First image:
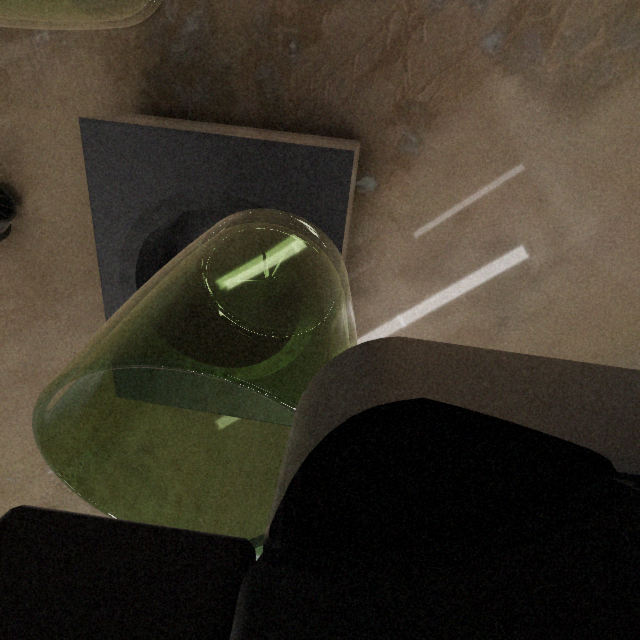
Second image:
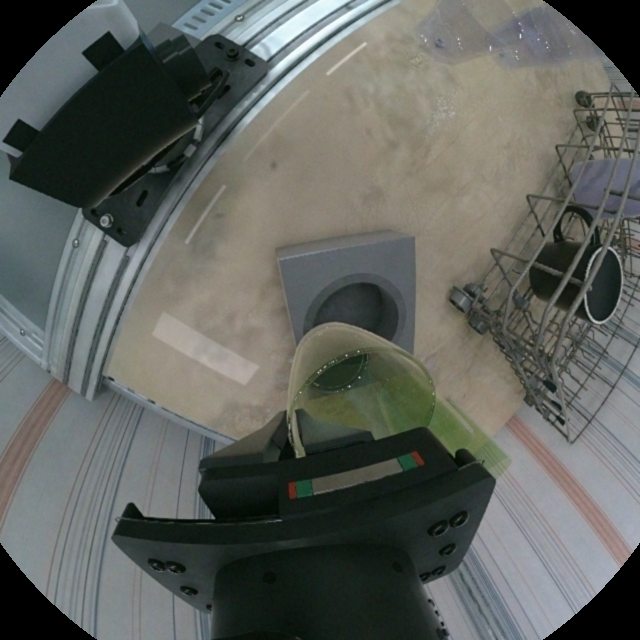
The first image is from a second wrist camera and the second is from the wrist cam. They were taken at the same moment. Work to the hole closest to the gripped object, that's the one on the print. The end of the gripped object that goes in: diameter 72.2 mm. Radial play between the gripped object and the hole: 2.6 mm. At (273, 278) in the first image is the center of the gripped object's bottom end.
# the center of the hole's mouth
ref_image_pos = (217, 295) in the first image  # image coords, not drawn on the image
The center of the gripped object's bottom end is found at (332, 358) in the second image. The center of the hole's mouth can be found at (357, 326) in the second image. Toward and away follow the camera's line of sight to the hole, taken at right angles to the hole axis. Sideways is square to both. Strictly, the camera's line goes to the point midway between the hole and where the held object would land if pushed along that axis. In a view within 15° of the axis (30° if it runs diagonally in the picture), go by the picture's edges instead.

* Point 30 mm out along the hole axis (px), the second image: (371, 344)
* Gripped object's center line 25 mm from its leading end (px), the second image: (339, 370)

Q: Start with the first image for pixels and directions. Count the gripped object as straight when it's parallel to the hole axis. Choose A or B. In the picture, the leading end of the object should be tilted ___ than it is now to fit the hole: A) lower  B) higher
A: A

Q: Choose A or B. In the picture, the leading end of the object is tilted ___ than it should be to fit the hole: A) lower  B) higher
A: B
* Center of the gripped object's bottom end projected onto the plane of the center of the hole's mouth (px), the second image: (328, 351)
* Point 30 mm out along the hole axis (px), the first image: (191, 324)
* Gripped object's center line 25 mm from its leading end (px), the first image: (258, 315)
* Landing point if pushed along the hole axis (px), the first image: (279, 268)

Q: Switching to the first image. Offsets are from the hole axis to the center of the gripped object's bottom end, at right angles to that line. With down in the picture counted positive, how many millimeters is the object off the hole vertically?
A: -14.2 mm

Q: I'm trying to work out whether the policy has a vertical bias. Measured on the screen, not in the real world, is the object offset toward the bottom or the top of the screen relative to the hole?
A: Top

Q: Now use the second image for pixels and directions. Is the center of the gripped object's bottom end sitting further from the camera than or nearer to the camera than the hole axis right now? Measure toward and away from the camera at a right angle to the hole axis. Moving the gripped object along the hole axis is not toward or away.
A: Further

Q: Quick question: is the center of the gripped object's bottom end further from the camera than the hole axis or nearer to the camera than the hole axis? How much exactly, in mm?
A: 6.0 mm further
